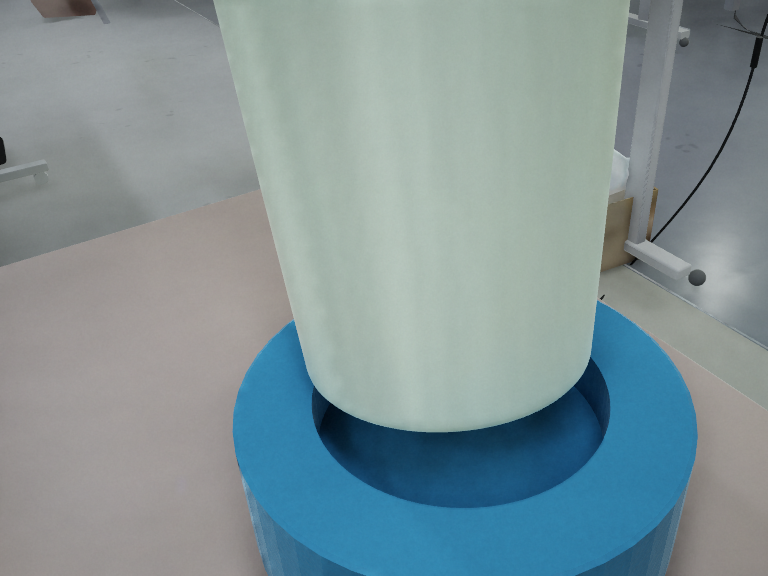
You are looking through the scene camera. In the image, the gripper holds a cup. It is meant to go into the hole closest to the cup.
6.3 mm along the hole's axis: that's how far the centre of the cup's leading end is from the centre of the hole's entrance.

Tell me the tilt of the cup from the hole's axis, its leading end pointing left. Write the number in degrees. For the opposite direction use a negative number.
-3

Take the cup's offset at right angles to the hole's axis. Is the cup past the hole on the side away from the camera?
Yes

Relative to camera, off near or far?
Far

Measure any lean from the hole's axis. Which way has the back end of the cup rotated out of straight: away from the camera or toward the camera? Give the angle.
Away from the camera, 8°
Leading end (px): [447, 350]
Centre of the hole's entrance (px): [458, 389]
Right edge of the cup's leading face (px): [588, 343]
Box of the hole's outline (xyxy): [311, 304, 610, 507]
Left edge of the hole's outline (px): [313, 389]
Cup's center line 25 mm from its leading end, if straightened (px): [446, 262]
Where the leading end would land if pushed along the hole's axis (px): [447, 370]
